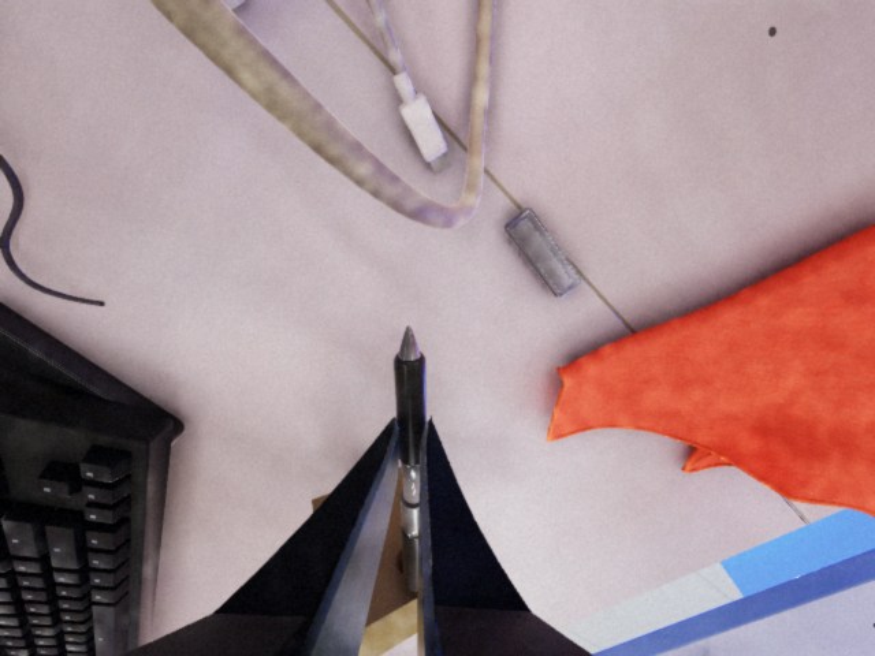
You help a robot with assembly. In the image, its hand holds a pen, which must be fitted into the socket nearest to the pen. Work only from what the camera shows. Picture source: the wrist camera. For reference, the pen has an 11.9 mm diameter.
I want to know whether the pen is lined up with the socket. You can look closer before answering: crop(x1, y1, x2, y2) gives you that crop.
crop(340, 500, 480, 640)
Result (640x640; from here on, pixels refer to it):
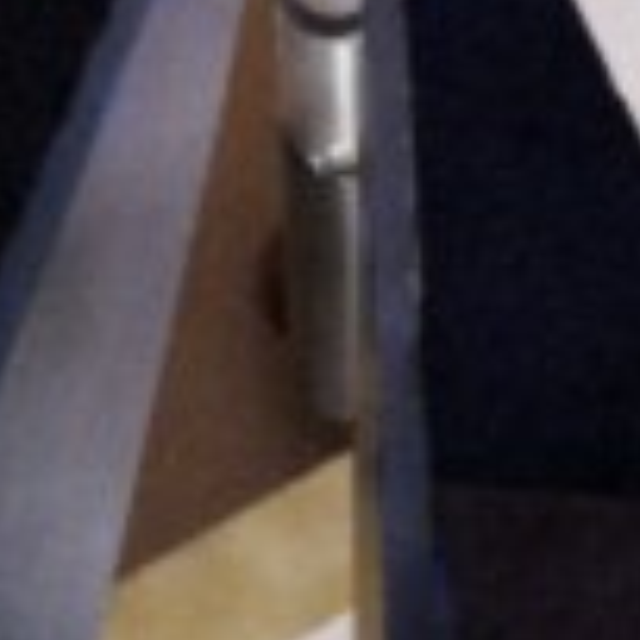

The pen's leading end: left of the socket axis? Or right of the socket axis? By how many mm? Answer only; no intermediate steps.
Right, 2.9 mm

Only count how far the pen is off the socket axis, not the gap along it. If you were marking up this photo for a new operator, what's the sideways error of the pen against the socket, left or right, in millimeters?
Right, 2.9 mm

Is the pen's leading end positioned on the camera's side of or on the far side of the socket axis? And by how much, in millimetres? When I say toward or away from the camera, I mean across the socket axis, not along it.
Camera's side, 8.1 mm

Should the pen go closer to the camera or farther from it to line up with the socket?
Farther

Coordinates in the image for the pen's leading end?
(349, 358)

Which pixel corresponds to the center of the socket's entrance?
(320, 275)

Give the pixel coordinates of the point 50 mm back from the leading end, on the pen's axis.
(339, 33)

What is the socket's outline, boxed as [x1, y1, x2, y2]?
[261, 213, 378, 343]

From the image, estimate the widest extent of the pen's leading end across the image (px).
137 px

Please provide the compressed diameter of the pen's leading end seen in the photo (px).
116 px

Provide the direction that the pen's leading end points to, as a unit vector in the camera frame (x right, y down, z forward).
[-0.01, 0.91, 0.42]

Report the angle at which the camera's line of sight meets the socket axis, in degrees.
28°

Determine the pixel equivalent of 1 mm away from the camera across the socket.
10.3

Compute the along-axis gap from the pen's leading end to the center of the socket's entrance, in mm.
0.6 mm

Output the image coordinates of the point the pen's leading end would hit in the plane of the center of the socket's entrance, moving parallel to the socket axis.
(349, 361)

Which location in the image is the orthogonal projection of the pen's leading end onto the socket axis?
(319, 272)

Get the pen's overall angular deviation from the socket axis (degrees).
1°
